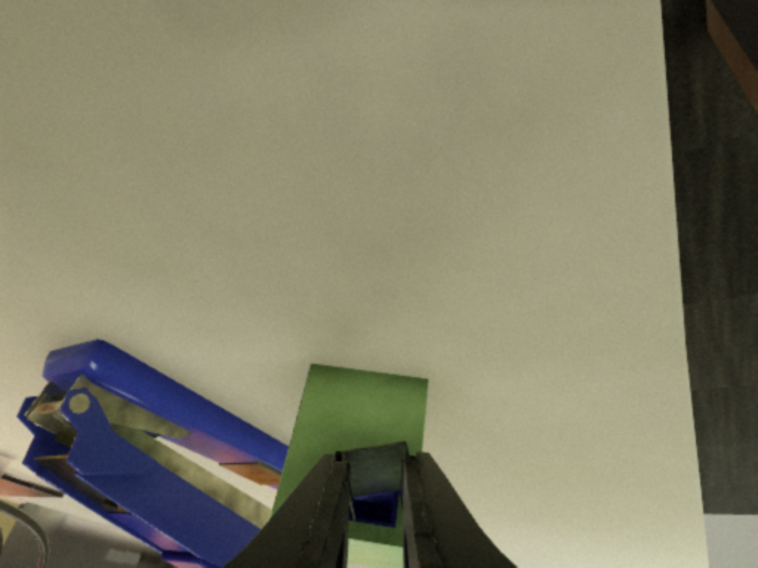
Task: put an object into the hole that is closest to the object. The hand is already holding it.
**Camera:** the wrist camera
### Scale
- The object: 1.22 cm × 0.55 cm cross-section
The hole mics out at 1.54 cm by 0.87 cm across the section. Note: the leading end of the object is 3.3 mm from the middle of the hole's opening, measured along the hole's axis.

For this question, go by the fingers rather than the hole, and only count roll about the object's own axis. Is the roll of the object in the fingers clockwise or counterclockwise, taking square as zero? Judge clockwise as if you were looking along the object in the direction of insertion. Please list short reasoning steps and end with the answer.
Across its leading end, its midline runs from (352, 507) to (402, 499)
Square in the fingers, that would run from (352, 503) to (403, 504)
So it's rolled about 10° counterclockwise
Answer: counterclockwise
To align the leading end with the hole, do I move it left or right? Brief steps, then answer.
Leading end at (377, 503), hole at (361, 499)
Gap along the axis ≈ 3.3 mm
Pushed straight in, it lands at (377, 506)
Its miss has a component of 16.2 px right
Scale that way ≈ 4.07 px/mm
Offset = 16.2 / 4.07 = 4.0 mm
Answer: left
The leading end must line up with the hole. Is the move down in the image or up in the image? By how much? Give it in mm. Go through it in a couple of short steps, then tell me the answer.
Leading end at (377, 503), hole at (361, 499)
Gap along the axis ≈ 3.3 mm
Pushed straight in, it lands at (377, 506)
Its miss has a component of 7.5 px down in the image
Scale that way ≈ 4.38 px/mm
Offset = 7.5 / 4.38 = 1.7 mm
Answer: up, 1.7 mm
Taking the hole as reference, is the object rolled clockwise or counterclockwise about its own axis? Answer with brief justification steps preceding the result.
Across its leading end, its midline runs from (352, 507) to (402, 499)
Matched to the hole, that would run from (352, 499) to (403, 507)
So it's rolled about 17° counterclockwise
Answer: counterclockwise
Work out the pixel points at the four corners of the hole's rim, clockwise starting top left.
(334, 476), (394, 485), (390, 523), (327, 513)
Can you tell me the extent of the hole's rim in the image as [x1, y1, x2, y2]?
[327, 476, 394, 523]
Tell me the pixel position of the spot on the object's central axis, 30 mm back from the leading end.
(376, 466)
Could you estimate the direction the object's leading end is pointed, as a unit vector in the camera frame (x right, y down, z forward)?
[0.01, 0.60, 0.80]
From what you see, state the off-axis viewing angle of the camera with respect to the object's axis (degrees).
12°
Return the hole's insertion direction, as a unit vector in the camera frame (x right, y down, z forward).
[0.00, 0.61, 0.79]
